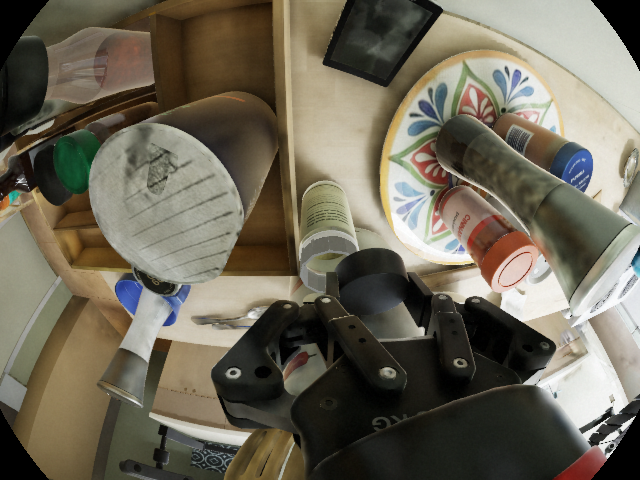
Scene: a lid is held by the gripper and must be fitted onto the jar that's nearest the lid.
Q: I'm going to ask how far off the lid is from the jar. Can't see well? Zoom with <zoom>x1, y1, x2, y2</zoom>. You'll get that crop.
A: <zoom>220, 140, 470, 390</zoom>
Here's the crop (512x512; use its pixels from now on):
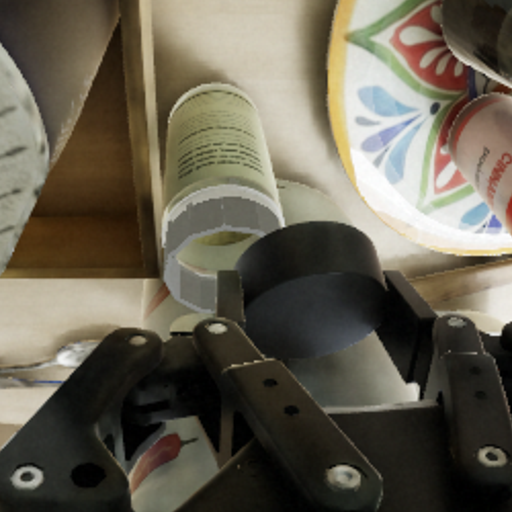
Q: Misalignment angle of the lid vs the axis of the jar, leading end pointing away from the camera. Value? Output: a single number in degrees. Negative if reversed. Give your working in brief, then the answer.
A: Leading end at (305, 272)
20 mm back along its center line: (314, 321)
If it were straight, that would be at (316, 317)
The difference has a component of 3.8 px farther from the camera
At about 1.99 px/mm, that's 3.8 / 1.99 = 1.9 mm
Its tail end leans asin(1.9 / 20) = 5° that way, so its leading end points closer to the camera
Answer: -5
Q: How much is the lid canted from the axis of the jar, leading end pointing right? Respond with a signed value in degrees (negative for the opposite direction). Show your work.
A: Leading end at (305, 272)
20 mm back along its center line: (314, 321)
If it were straight, that would be at (316, 317)
The difference has a component of 1.4 px left
At about 3.21 px/mm, that's 1.4 / 3.21 = 0.4 mm
Its tail end leans asin(0.4 / 20) = 1° that way, so its leading end points right
Answer: 1
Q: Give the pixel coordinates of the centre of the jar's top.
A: (227, 275)
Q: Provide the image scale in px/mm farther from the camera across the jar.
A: 2.0
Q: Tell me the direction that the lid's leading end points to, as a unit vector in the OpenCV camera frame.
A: [-0.02, -0.68, 0.73]
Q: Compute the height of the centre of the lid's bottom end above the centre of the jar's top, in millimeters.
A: 4.6 mm
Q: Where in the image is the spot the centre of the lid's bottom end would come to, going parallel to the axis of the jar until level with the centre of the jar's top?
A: (302, 262)
